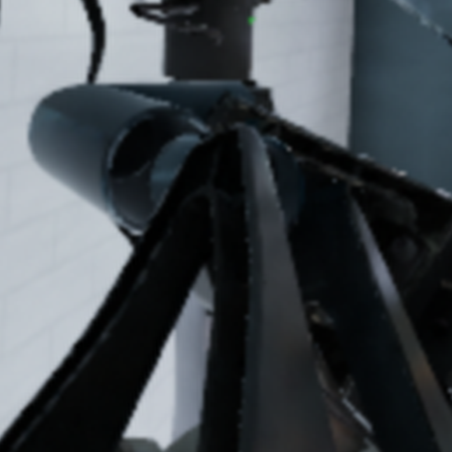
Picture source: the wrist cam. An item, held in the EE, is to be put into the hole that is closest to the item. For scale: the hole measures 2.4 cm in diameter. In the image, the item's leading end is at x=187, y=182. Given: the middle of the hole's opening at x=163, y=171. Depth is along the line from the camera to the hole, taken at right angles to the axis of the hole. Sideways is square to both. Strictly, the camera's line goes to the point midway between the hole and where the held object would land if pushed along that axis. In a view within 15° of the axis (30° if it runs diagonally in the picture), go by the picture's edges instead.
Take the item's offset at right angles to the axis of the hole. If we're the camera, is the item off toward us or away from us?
away from us
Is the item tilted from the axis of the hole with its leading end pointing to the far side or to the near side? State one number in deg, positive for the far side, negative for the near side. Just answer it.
-2
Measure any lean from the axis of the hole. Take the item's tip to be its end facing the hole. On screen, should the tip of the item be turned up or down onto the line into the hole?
up
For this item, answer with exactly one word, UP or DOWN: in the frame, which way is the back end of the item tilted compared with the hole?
UP
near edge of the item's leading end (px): x=151, y=165
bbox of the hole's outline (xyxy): [110, 115, 212, 228]
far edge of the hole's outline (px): x=206, y=191
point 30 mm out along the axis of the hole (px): x=237, y=206
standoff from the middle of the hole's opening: 8.4 mm
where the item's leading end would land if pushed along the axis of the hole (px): x=169, y=174
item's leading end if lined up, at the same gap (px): x=181, y=179
